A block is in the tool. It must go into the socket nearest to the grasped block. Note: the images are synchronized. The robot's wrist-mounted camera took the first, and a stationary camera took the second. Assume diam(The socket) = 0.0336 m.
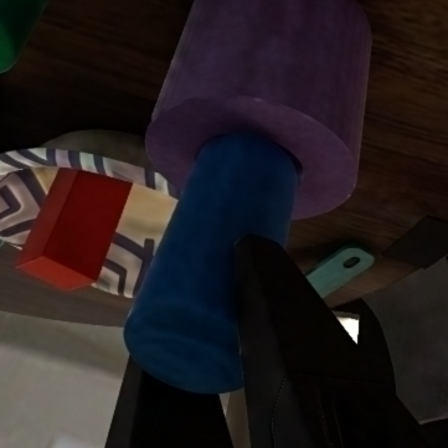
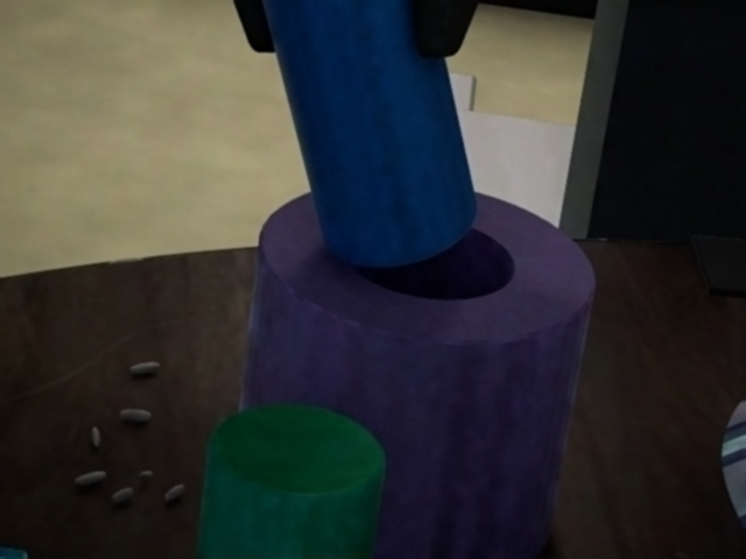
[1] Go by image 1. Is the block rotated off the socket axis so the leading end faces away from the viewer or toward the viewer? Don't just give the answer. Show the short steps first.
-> If it were straight, the block would be seen about 58° from end-on
It's seen about 39° from end-on
Its tail end leans 58 - 39 = 19° toward the viewer, so its leading end points away from the viewer
=> away
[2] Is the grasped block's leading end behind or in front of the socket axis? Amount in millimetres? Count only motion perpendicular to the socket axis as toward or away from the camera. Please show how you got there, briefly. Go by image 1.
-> Image 1: leading end at [246, 175], socket at [248, 167]
Image 2: leading end at [400, 224], socket at [427, 256]
Let g be the gap along the axis, d the offset away from image 1's camera, and s the offset to the right in image 1
s ≈ -0.1 mm
In image 1 it looks 2.3 mm out along the axis: 0.84 g + 0.54 d = 2.3
In image 2 it looks -5.9 mm across the axis (right is positive): 0.97 d - 0.25 s = -5.9
Solving: g = 6.7 mm, d = -6.1 mm
=> 6.1 mm in front
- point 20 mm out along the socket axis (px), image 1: [234, 225]
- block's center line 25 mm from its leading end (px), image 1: [228, 235]
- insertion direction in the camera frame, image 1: [0.20, -0.80, 0.56]
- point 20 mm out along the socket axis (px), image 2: [441, 162]
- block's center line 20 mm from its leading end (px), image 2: [379, 135]
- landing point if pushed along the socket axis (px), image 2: [396, 255]
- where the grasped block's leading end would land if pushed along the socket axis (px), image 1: [250, 156]
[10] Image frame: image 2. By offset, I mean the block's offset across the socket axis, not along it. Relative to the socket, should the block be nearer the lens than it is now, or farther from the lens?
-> Farther
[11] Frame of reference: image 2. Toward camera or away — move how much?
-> 1.6 mm away from the camera.
